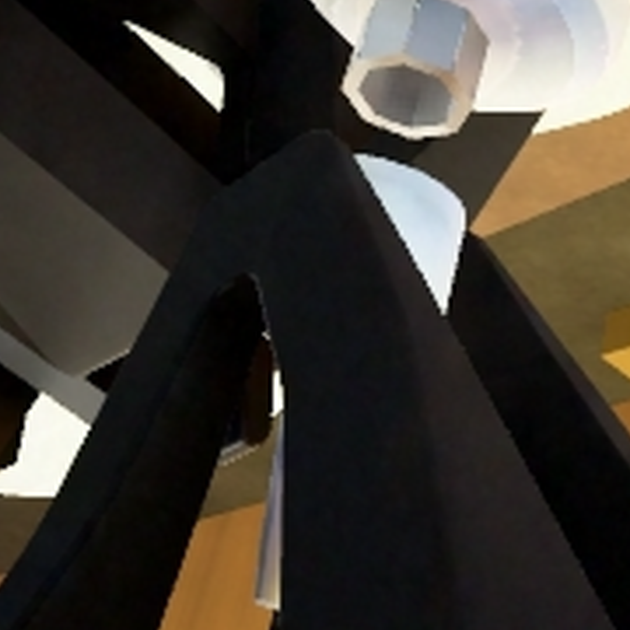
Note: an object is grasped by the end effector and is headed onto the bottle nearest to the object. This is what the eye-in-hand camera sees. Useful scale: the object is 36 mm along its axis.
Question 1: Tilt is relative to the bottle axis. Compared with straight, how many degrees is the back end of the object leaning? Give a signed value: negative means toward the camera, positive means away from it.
+7°

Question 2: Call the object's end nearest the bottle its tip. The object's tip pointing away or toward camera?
toward

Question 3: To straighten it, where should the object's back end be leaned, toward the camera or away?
It should be leaned toward the camera.

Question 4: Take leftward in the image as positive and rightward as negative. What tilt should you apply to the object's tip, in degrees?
-2°
